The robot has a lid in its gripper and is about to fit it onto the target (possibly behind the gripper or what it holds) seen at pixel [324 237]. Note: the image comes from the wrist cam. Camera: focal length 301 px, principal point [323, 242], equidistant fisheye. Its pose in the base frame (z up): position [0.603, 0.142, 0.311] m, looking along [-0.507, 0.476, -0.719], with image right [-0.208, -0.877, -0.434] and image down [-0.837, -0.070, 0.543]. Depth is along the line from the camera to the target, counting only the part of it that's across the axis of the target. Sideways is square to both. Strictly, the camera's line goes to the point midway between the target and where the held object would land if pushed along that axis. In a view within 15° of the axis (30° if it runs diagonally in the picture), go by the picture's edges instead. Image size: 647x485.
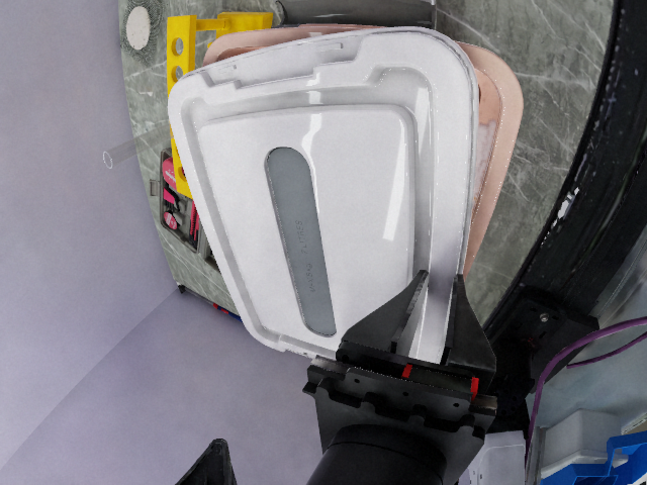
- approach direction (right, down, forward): [0.43, -0.54, 0.72]
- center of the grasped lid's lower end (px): [316, 248]
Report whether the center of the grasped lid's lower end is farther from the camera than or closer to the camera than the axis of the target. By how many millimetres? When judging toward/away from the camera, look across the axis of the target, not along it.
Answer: farther, 11 mm
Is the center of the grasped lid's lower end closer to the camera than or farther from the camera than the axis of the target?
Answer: farther
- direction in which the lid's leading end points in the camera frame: [0.44, -0.54, 0.72]
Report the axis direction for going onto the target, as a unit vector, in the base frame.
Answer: [0.00, 0.00, -1.00]
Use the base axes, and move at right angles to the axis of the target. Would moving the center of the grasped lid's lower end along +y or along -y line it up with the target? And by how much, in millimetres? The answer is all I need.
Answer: -y, 8 mm
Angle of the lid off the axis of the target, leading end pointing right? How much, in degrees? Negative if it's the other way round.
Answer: 0
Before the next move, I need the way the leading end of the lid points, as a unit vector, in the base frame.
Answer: [0.00, 0.00, -1.00]
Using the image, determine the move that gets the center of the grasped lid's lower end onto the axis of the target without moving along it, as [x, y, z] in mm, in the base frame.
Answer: [8.7, -7.5, 0.0]
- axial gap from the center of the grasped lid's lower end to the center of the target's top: 4 mm
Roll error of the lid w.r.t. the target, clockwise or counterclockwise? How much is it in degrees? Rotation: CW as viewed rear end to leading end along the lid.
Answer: counterclockwise, 11°
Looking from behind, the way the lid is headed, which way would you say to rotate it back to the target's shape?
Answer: Clockwise.
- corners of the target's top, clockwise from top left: [198, 37], [535, 61], [413, 379], [240, 307]
